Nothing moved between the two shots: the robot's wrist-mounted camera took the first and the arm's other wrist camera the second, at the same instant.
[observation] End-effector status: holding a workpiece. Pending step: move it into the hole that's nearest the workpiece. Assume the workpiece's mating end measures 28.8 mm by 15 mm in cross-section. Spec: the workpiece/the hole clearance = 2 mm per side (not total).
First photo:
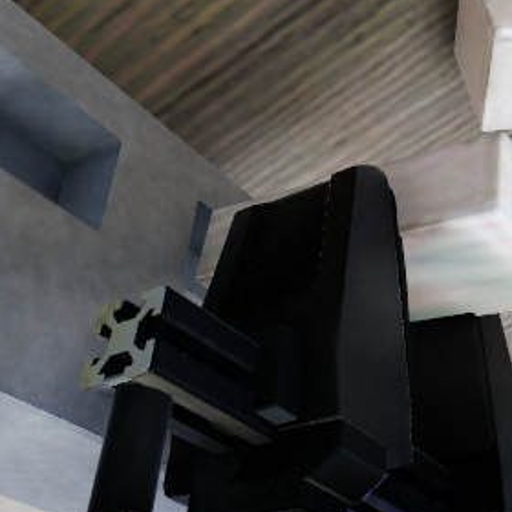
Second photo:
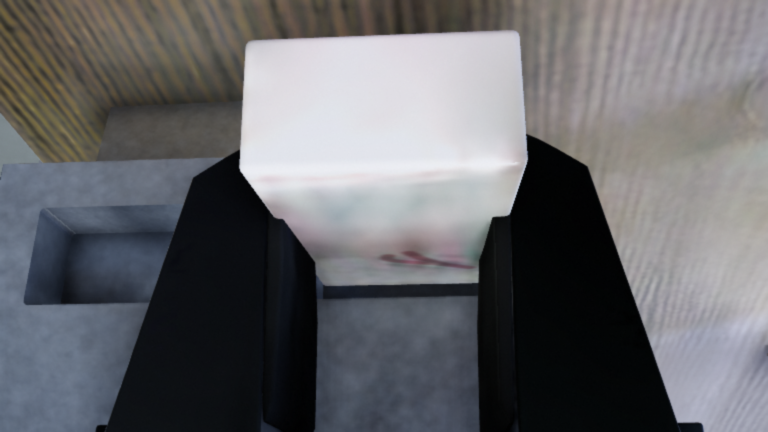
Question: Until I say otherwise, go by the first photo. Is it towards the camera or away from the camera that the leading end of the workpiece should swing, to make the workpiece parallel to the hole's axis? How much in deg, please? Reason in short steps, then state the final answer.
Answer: If it were straight, the workpiece would be seen about 54° from end-on
It's seen about 50° from end-on
Its tail end leans 54 - 50 = 4° towards the camera, so its leading end points away from the camera
Answer: 4° towards
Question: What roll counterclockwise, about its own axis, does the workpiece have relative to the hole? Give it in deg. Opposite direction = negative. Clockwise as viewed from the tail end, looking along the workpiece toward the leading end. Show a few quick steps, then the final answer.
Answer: Across its leading end, its midline runs from (244, 315) to (260, 246)
Matched to the hole, that would run from (244, 315) to (260, 246)
So it's rolled about 0°
Answer: 0
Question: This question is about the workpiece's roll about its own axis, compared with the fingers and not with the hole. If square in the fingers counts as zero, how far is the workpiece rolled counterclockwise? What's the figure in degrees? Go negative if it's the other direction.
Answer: 1
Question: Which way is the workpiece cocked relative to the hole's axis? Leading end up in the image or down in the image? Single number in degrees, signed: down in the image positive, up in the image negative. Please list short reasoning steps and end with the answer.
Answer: Leading end at (252, 280)
50 mm back along its center line: (488, 230)
If it were straight, that would be at (489, 203)
The difference has a component of 24.5 px down in the image
At about 6.15 px/mm, that's 24.5 / 6.15 = 4.0 mm
Its tail end leans asin(4.0 / 50) = 5° that way, so its leading end points up in the image
Answer: -5
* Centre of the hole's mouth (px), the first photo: (247, 282)
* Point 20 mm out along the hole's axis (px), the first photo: (333, 254)
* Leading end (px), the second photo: (404, 243)
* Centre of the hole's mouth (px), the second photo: (405, 246)
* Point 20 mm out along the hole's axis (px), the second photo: (401, 201)
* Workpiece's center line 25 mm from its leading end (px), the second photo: (397, 200)
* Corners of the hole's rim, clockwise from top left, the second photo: (315, 200), (494, 195), (500, 295), (312, 299)
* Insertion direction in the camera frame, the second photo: [0.06, 0.39, 0.92]
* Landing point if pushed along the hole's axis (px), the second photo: (404, 246)
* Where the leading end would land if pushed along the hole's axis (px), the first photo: (247, 282)
